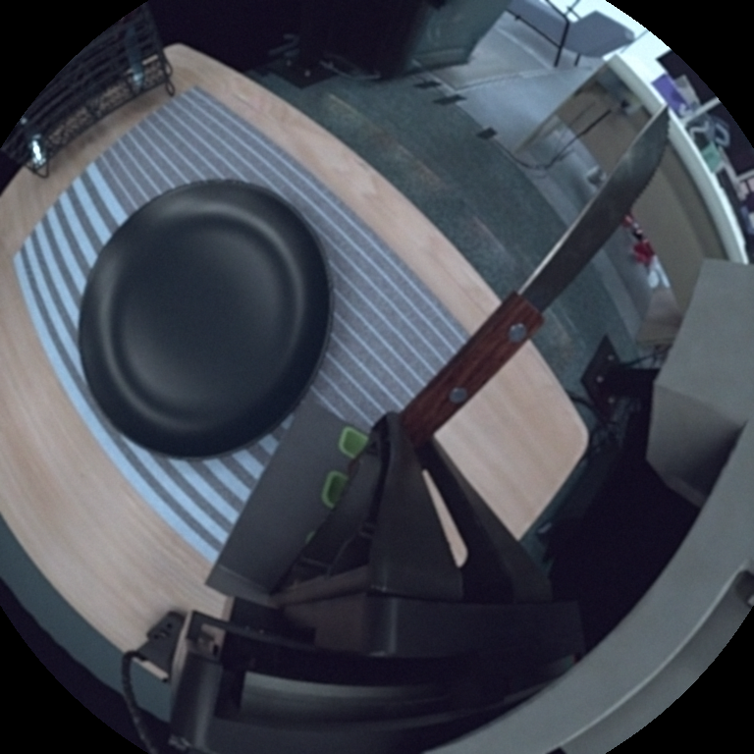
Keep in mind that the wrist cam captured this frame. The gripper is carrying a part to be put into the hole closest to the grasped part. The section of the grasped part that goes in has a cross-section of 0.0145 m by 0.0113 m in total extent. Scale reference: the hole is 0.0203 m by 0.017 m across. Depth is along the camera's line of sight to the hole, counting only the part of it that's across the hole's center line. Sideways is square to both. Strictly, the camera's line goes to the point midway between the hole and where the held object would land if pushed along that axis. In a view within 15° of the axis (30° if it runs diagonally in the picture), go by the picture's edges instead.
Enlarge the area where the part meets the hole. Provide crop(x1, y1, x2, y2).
crop(270, 390, 430, 550)
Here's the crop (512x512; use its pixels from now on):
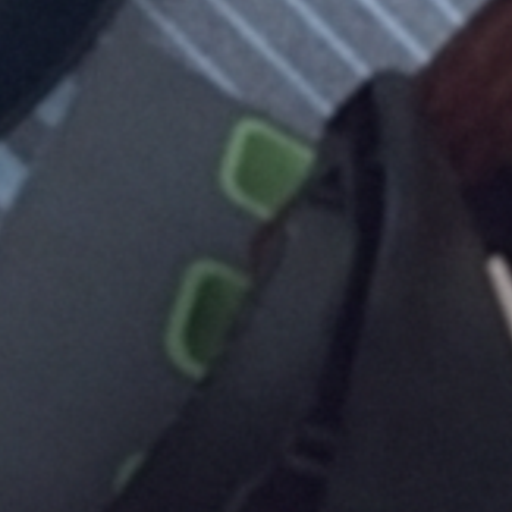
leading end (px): (287, 279)
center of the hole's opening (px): (253, 340)
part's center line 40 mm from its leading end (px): (462, 116)
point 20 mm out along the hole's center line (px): (331, 265)
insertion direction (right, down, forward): [-0.54, 0.71, 0.45]
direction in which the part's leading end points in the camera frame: [-0.54, 0.67, 0.52]
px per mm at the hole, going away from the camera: 5.2
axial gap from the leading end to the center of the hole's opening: 6.5 mm
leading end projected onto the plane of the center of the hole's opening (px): (264, 302)
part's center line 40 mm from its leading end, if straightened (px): (462, 98)

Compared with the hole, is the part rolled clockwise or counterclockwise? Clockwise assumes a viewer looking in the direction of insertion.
counterclockwise

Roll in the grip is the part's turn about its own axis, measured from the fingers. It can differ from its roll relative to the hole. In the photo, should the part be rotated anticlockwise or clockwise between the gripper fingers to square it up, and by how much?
It should be rotated 5° clockwise between the fingers.

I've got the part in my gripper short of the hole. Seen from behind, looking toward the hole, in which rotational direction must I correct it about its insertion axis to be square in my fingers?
Clockwise

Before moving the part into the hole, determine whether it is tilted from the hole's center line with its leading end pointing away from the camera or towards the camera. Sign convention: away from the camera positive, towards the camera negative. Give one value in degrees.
4

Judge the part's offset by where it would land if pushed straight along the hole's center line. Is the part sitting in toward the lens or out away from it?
out

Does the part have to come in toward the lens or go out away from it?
in
